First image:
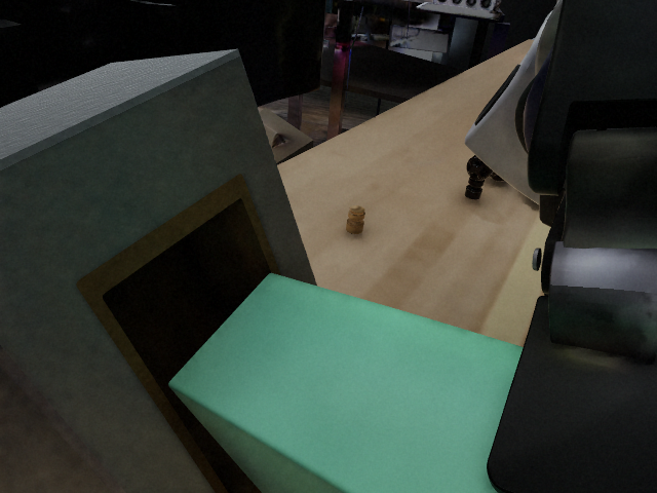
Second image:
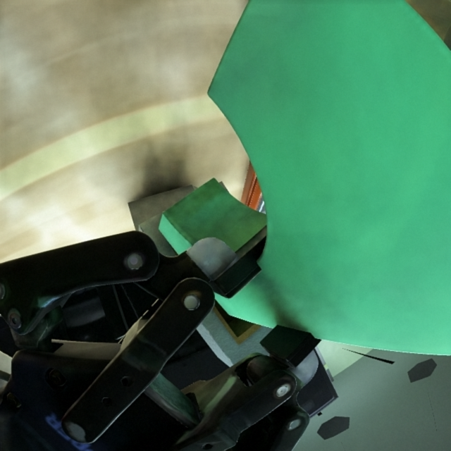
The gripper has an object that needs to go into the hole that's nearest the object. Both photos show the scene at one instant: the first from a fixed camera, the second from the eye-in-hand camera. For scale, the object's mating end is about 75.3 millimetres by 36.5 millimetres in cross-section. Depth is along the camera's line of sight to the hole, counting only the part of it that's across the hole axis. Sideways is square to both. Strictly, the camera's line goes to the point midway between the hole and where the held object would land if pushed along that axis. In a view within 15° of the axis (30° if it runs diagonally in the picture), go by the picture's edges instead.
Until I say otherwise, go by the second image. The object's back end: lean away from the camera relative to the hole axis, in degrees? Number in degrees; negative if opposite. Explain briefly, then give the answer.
If it were straight, the object would be seen about 19° from end-on
It's seen about 18° from end-on
Its back end leans 19 - 18 = 1° toward the camera, so its leading end points away from the camera
So: -1
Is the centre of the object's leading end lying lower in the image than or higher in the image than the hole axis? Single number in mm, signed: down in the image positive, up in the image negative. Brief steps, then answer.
Leading end at x=213, y=256, hole at x=229, y=278
Gap along the axis ≈ 4.3 mm
Pushed straight in, it lands at x=211, y=257
Its miss has a component of 24.3 px up in the image
Scale that way ≈ 1.44 px/mm
Offset = 24.3 / 1.44 = 16.9 mm
So: -16.9
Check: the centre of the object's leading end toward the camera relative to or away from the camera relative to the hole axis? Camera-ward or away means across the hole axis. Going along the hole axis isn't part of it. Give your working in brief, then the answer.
The second image: leading end at x=213, y=256, hole at x=229, y=278
The first image: leading end at x=279, y=409, hole at x=239, y=363
Let g be the gap along the axis, d the offset away from the second image's camera, and s the offset downward in the second image
s ≈ -16.9 mm
In the second image it looks -9.1 mm out along the axis: 0.37 g + 0.92 d + 0.13 s = -9.1
In the first image it looks 15.7 mm out along the axis: 0.73 g - 0.51 d - 0.47 s = 15.7
Solving: g = 4.2 mm, d = -9.2 mm
So: toward
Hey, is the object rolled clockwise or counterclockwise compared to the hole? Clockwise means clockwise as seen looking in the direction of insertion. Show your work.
Across its leading end, its midline runs from x=178, y=213 to x=247, y=297
Matched to the hole, that would run from x=183, y=209 to x=242, y=301
So it's rolled about 6° counterclockwise
So: counterclockwise
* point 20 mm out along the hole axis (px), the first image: x=294, y=390
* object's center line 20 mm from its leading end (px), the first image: x=334, y=438
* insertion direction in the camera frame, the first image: [-0.76, -0.18, 0.62]
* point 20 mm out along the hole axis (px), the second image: x=240, y=277
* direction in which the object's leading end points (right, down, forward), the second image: [-0.34, 0.24, 0.91]
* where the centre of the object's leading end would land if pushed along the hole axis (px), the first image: x=268, y=403
